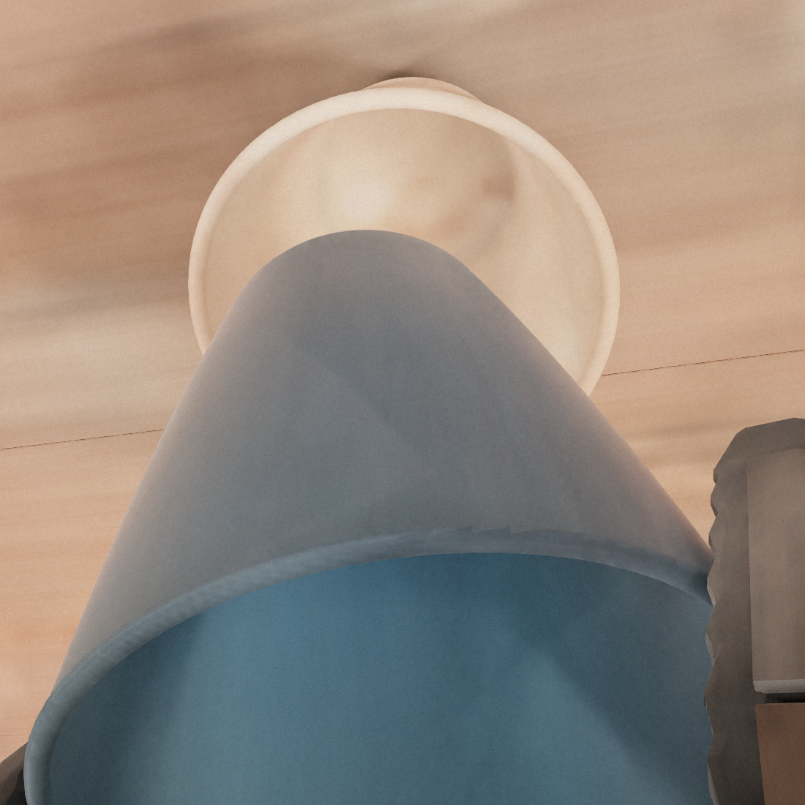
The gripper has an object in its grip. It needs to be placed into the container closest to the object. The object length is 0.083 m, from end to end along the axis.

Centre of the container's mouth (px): (399, 313)
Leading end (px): (360, 341)
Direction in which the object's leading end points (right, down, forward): [-0.09, -0.59, 0.80]
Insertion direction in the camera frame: [0.08, -0.46, 0.88]
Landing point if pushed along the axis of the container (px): (369, 293)
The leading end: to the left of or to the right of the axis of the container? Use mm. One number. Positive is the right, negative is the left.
-6.8
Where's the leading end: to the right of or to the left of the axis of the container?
Left
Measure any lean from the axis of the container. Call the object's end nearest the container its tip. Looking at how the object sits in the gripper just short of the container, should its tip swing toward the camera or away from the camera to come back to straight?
Its tip should swing 7° away from the camera.
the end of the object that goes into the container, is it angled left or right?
left
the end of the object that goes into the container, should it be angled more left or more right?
right
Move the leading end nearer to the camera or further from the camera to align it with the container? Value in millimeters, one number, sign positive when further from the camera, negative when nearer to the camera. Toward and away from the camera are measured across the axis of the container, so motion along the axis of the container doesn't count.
3.5
